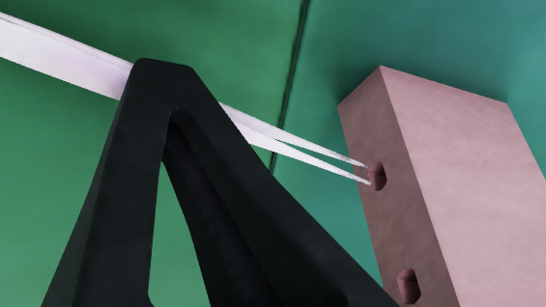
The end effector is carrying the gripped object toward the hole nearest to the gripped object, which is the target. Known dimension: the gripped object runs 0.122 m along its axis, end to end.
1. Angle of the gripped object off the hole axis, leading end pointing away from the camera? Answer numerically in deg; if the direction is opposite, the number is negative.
-4
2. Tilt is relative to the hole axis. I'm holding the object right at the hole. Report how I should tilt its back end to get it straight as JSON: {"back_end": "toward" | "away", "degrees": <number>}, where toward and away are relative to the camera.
{"back_end": "toward", "degrees": 4}
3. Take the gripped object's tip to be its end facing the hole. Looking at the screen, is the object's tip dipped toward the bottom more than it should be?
Yes
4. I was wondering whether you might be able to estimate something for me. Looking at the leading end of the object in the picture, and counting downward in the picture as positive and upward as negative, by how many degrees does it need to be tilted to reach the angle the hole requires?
-7°
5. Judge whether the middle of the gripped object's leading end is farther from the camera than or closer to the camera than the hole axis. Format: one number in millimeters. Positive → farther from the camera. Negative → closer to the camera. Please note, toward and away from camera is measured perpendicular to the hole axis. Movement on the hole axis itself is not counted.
0.6
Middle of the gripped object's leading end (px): [368, 175]
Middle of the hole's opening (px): [377, 176]
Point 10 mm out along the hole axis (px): [345, 169]
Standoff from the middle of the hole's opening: 2.2 mm
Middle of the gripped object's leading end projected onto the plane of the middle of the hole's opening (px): [375, 176]
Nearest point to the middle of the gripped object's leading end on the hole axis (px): [370, 174]
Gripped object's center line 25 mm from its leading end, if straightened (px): [286, 156]
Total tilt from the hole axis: 8°
